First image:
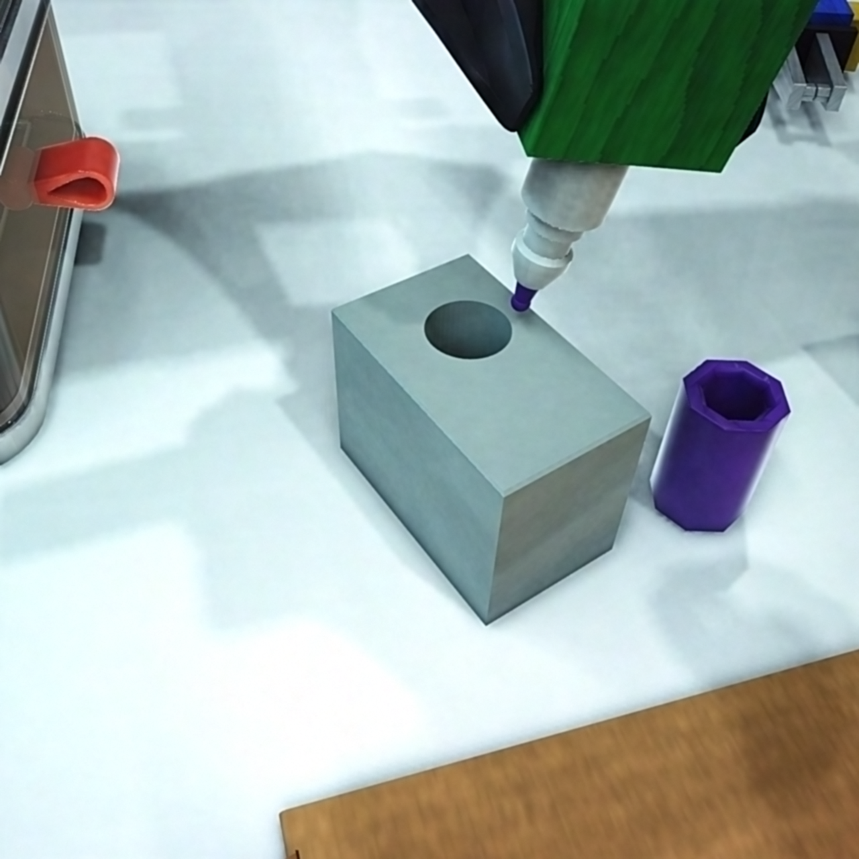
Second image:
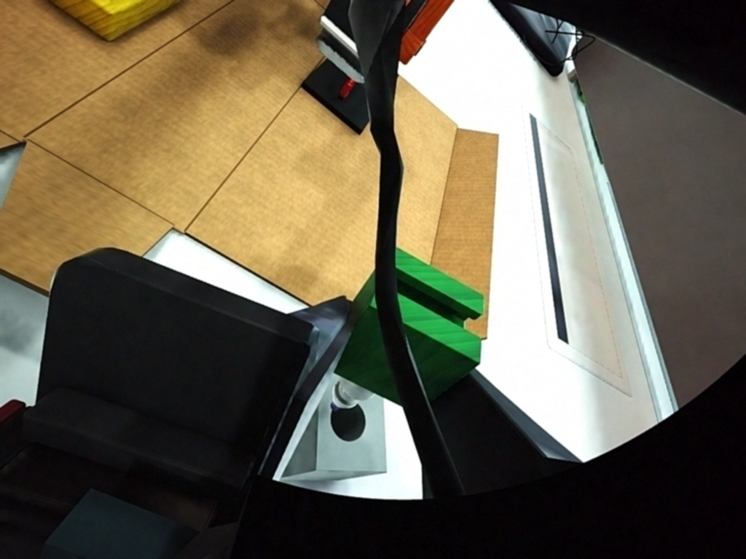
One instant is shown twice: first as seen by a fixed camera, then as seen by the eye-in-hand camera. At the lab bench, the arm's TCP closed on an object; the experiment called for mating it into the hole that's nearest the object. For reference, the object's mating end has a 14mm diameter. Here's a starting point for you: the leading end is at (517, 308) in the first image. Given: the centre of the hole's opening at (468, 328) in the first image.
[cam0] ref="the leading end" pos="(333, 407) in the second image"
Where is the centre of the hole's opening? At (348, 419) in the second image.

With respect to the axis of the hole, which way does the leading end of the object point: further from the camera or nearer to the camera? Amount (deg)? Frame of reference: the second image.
4° further
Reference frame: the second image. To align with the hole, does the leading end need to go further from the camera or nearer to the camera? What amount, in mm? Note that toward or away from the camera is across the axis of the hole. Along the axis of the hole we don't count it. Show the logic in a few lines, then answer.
The second image: leading end at (333, 407), hole at (348, 419)
The first image: leading end at (517, 308), hole at (468, 328)
Let g be the gap along the axis, d the offset away from the second image's camera, and s the offset downward in the second image
s ≈ -6.2 mm
In the second image it looks -3.9 mm out along the axis: 0.54 g + 0.84 d + 0.03 s = -3.9
In the first image it looks 4.1 mm out along the axis: 0.75 g - 0.58 d + 0.31 s = 4.1
Solving: g = 3.1 mm, d = -6.4 mm
Answer: 6.4 mm further
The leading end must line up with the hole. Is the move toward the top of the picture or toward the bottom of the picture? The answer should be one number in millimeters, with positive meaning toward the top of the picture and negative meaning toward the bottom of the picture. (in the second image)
-6.2
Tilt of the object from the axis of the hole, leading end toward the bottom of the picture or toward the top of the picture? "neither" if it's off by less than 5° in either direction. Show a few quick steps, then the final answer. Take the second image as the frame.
Leading end at (333, 407)
50 mm back along its center line: (395, 340)
If it were straight, that would be at (418, 371)
The difference has a component of 36.3 px toward the top of the picture
At about 3.57 px/mm, that's 36.3 / 3.57 = 10.2 mm
Its back end leans asin(10.2 / 50) = 12° that way, so its leading end points toward the bottom of the picture
Answer: down
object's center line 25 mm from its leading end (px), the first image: (566, 194)
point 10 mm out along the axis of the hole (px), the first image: (471, 284)
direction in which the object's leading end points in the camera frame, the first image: [-0.23, 0.61, 0.76]
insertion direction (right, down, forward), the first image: [-0.03, 0.67, 0.74]
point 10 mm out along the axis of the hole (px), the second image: (362, 414)
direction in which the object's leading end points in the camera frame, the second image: [-0.42, 0.60, 0.68]
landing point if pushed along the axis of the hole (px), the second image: (329, 409)
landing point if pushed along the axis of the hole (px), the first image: (516, 322)
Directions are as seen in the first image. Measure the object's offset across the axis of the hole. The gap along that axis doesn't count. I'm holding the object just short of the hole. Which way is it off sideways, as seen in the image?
Right.
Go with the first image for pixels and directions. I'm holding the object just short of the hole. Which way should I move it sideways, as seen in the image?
Left.
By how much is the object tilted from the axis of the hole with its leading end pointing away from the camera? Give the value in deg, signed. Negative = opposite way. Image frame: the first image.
2
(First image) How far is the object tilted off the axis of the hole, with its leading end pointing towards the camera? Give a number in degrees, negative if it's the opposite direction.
-2
